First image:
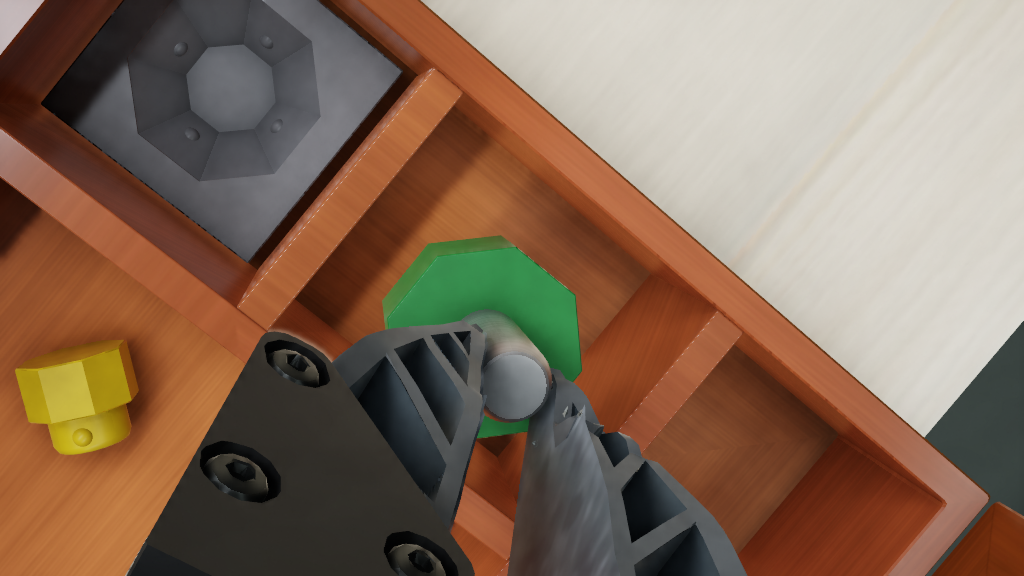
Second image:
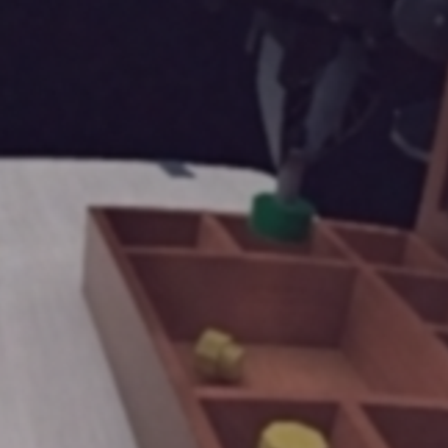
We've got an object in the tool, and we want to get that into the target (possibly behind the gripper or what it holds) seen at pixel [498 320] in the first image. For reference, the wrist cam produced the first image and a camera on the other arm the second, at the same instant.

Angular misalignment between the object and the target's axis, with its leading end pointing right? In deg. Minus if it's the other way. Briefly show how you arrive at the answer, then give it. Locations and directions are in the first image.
Leading end at (473, 325)
30 mm back along its center line: (497, 362)
If it were straight, that would be at (494, 362)
The difference has a component of 3.4 px right
At about 6.77 px/mm, that's 3.4 / 6.77 = 0.5 mm
Its rear end leans asin(0.5 / 30) = 1° that way, so its leading end points left
=> -1

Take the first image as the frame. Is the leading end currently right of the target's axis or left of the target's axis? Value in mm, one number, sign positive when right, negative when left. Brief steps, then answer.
Leading end at (473, 325), target at (498, 320)
Gap along the axis ≈ 3.3 mm
Pushed straight in, it lands at (471, 321)
Its miss has a component of 27.2 px left
Scale that way ≈ 5.69 px/mm
Offset = 27.2 / 5.69 = 4.8 mm
=> -4.8
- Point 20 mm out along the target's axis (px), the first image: (514, 342)
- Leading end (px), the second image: (279, 232)
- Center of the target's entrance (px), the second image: (282, 237)
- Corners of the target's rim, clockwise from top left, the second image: (213, 215), (316, 224), (354, 261), (243, 252)
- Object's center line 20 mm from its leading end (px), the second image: (285, 196)
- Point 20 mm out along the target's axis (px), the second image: (288, 201)
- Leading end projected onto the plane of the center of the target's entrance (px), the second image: (277, 238)
